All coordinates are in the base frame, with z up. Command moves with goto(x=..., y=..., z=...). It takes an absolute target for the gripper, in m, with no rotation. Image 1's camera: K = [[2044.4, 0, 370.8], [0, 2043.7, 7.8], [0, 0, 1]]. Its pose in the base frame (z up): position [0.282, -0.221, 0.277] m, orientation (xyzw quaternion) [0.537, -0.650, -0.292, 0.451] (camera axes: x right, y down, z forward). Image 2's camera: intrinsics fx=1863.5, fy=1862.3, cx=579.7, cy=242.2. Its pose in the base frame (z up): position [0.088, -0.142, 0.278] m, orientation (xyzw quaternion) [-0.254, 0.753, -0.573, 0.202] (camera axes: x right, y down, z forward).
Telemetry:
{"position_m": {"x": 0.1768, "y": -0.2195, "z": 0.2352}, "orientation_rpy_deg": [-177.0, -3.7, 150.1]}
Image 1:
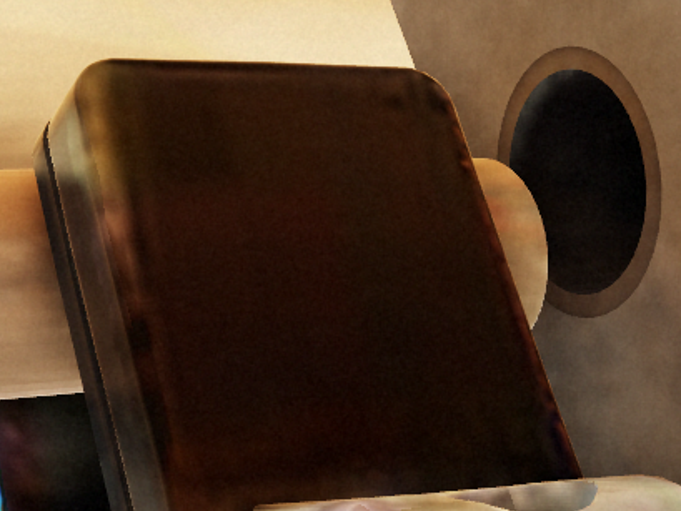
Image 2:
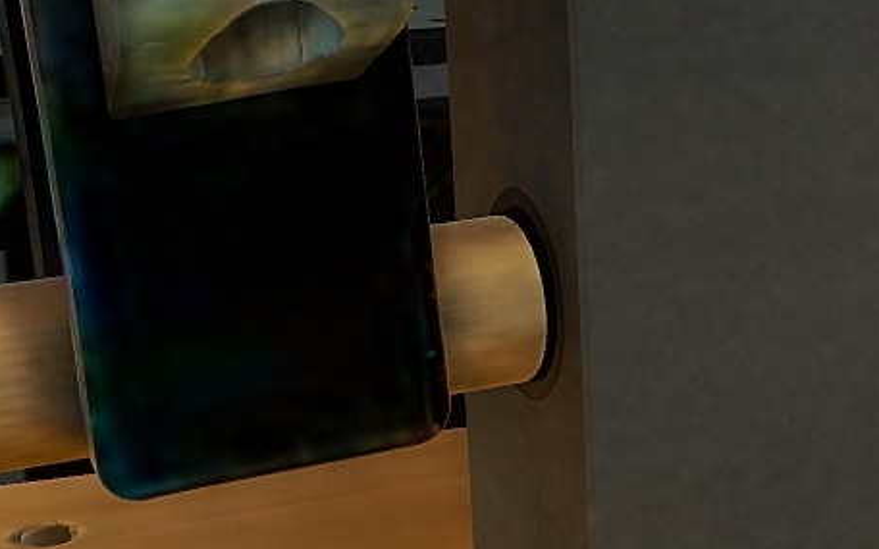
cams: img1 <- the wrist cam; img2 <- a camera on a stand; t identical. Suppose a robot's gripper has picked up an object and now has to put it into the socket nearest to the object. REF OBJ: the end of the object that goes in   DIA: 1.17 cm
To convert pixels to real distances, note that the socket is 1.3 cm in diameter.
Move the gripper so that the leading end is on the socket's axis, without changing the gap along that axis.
goto(x=0.1821, y=-0.2224, z=0.2334)
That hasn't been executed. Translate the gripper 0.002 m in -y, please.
goto(x=0.1768, y=-0.2215, z=0.2352)
